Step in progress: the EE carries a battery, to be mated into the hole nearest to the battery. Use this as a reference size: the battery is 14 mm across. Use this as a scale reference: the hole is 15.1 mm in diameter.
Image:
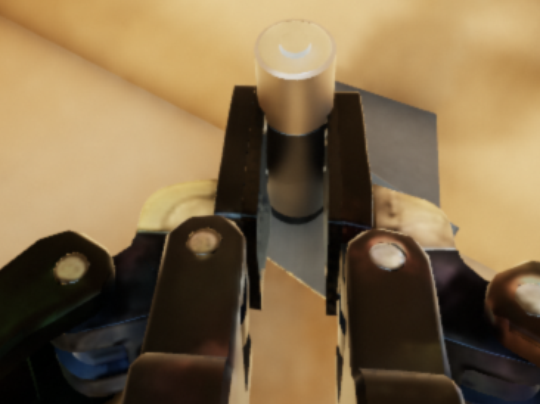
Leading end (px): (296, 189)
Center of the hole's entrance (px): (295, 190)
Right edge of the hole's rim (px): (329, 189)
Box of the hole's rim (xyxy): [261, 157, 329, 224]
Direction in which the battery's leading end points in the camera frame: [0.08, 0.64, 0.76]

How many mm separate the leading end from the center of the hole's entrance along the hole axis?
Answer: Hard to tell when looking along the axis: about 0 to 8 mm. A look from the side would settle it.
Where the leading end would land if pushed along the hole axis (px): (296, 191)
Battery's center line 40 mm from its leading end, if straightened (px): (293, 158)
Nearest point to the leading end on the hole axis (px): (295, 188)

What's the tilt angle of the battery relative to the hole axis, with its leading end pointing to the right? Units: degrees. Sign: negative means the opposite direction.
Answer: -1

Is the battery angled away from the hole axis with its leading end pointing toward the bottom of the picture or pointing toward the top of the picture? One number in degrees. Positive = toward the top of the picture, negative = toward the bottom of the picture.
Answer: -23

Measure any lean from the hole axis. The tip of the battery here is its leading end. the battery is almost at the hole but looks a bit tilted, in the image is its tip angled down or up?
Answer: its tip is angled down.

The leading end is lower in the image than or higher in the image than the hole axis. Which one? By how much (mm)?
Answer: Lower, 0.3 mm
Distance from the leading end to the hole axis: 0.4 mm
